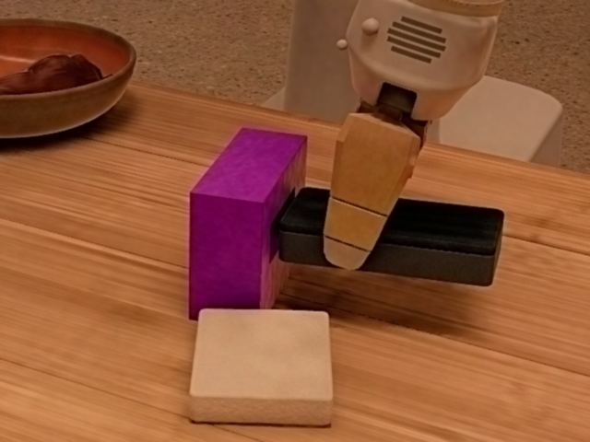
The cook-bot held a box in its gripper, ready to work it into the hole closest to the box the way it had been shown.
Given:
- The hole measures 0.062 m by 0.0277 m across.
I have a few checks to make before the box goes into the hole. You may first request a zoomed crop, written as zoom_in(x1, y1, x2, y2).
zoom_in(180, 40, 520, 380)
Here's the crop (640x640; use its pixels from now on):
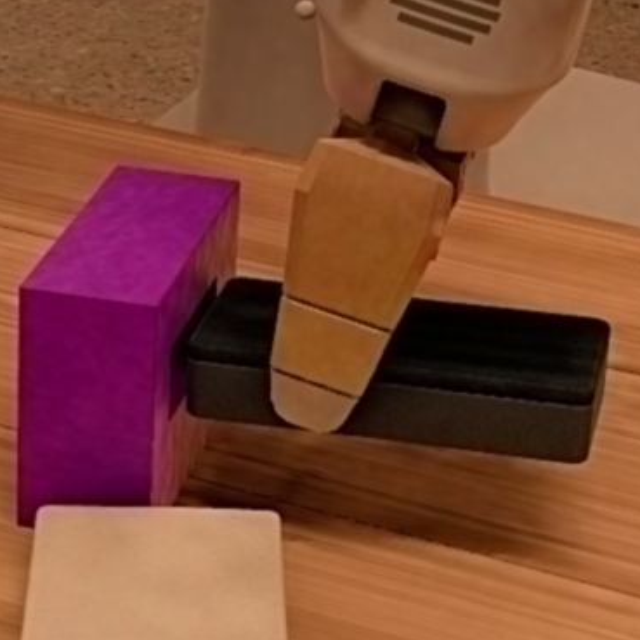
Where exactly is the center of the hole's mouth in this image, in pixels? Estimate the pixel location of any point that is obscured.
(193, 347)
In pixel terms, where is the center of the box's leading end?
(205, 343)
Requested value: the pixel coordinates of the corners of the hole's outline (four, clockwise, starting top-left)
(217, 274), (214, 347), (168, 424), (171, 347)
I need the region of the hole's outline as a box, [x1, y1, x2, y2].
[168, 274, 217, 424]
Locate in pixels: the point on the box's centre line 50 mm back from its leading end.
(353, 361)
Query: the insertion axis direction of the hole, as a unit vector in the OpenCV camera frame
[-0.97, -0.14, 0.20]
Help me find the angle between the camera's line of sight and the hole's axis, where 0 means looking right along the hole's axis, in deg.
78°
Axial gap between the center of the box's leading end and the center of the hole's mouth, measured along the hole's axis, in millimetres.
4.6 mm
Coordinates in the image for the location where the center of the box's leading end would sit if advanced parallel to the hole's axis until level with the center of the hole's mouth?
(192, 341)
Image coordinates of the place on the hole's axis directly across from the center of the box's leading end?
(206, 349)
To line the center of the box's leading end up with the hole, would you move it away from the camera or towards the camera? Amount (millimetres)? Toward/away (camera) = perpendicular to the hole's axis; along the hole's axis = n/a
Can't tell exactly from this view: somewhere between 3.0 mm towards and 10.0 mm away. I'd look again from closer, or from another side.
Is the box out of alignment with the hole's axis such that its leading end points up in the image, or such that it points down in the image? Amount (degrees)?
Down, 1°
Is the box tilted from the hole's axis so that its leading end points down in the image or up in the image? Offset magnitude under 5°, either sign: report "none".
none
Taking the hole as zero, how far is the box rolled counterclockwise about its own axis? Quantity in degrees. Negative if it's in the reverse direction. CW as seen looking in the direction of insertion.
-1
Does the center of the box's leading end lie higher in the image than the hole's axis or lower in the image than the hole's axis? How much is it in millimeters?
Higher, 1.8 mm
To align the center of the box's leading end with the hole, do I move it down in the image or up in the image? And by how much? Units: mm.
Down, 1.8 mm
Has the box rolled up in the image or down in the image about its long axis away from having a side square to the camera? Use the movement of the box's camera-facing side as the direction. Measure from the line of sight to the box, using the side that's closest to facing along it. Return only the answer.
Down
